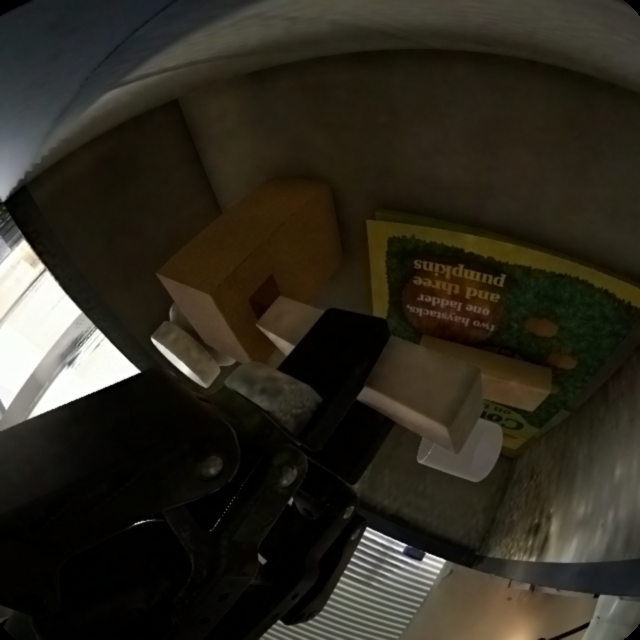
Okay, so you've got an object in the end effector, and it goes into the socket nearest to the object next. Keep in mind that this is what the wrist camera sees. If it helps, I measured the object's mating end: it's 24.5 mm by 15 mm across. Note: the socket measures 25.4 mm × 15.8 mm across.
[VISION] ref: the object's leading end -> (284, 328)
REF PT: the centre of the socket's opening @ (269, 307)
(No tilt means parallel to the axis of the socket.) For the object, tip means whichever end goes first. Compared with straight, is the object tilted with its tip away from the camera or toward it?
It's tilted with its tip away from the camera.
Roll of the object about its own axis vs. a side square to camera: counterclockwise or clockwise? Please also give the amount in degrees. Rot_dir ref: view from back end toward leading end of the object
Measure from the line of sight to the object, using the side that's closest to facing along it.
17.0° clockwise
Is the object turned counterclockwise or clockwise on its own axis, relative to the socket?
Counterclockwise
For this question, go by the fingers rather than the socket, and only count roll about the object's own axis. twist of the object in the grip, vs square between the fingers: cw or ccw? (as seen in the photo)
ccw
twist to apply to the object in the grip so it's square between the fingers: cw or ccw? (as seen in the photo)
cw
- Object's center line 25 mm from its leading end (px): (326, 349)
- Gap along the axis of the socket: 1.1 cm
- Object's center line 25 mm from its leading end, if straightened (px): (339, 350)
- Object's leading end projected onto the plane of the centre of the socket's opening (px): (264, 320)
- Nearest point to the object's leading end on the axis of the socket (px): (290, 314)
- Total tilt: 18.9°
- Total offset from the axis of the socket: 0.6 cm
